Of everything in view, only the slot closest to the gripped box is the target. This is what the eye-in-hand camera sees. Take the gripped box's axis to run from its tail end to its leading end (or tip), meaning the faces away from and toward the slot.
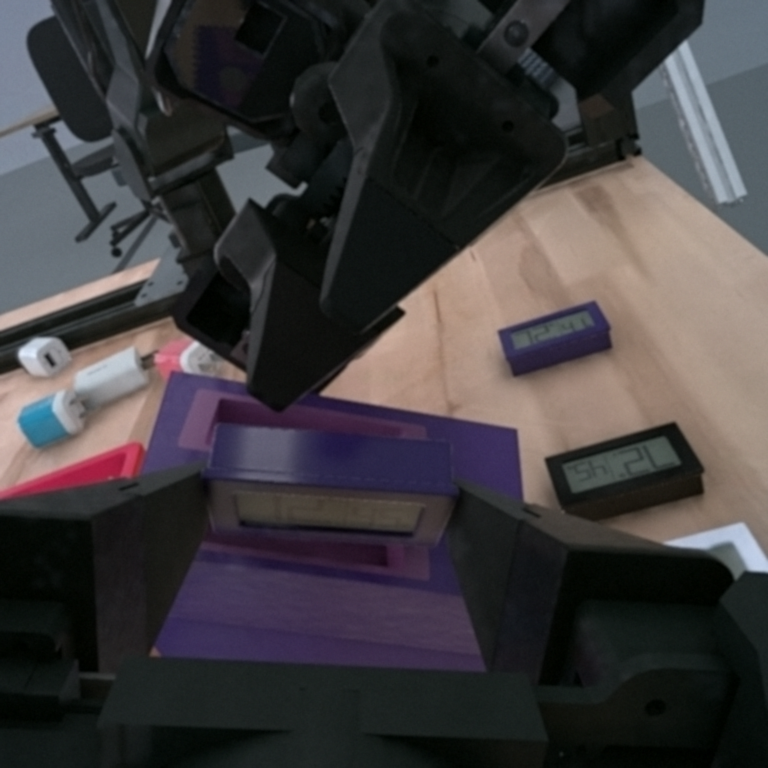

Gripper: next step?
Swing the gripped box's tail end 5° to the right and 7° away from the viewer, pivoting on its leading end. Shift the gripped box 6.8 mm to the left. Then push it straight in.
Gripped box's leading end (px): (327, 514)
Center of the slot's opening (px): (298, 525)
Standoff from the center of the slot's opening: 10.8 mm
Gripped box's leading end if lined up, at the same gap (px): (303, 505)
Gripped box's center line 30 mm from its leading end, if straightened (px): (347, 452)
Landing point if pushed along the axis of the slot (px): (321, 534)
